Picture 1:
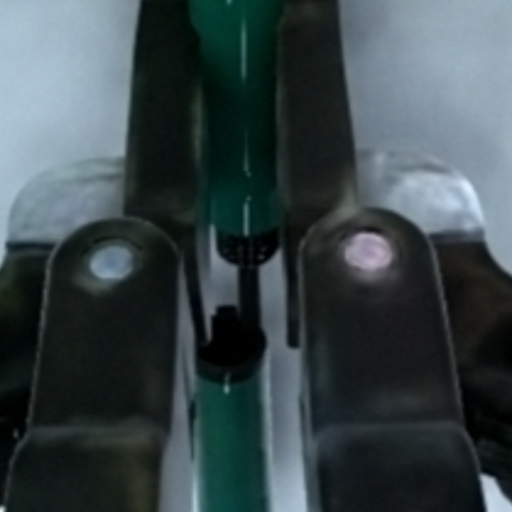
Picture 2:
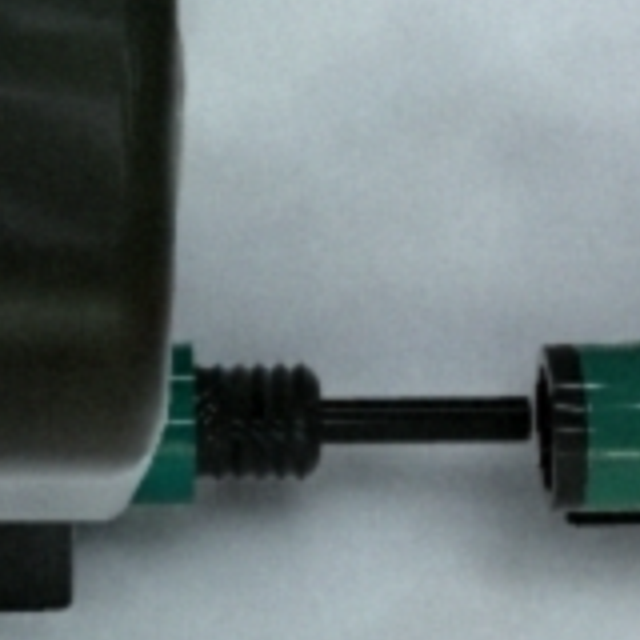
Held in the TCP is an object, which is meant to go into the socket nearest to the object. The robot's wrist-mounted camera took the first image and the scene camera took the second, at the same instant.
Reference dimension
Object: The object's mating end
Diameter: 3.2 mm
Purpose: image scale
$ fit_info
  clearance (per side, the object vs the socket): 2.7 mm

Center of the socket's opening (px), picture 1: (225, 342)
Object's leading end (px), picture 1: (250, 322)
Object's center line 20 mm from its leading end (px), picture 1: (246, 219)
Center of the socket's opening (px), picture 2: (545, 429)
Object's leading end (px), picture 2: (528, 419)
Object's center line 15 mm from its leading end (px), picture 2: (311, 421)
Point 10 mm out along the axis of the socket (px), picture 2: (396, 436)
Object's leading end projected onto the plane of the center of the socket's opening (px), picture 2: (537, 418)
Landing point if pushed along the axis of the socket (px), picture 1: (250, 325)
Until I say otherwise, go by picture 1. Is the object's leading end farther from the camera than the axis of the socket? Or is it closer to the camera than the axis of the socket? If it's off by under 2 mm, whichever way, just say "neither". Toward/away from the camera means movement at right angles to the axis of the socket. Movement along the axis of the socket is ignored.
Farther
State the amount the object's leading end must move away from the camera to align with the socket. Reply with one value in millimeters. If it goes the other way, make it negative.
-3.0
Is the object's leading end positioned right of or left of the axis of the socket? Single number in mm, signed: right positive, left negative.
+3.5
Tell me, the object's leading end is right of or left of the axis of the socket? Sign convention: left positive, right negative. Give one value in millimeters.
-3.5
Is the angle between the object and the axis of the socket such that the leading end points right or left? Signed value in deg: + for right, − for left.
0
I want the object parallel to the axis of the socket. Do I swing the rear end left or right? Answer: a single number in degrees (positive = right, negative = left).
0
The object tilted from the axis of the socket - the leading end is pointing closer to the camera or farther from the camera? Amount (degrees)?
4° farther
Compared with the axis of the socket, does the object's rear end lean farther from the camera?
No
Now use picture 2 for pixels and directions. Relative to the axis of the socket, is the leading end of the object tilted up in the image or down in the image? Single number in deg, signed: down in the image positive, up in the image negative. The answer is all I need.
+2
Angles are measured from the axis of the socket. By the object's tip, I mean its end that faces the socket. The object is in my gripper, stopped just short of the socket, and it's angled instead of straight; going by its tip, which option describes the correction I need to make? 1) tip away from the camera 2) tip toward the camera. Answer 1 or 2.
2
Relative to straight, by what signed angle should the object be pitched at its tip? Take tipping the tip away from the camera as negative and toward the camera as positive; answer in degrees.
+3°
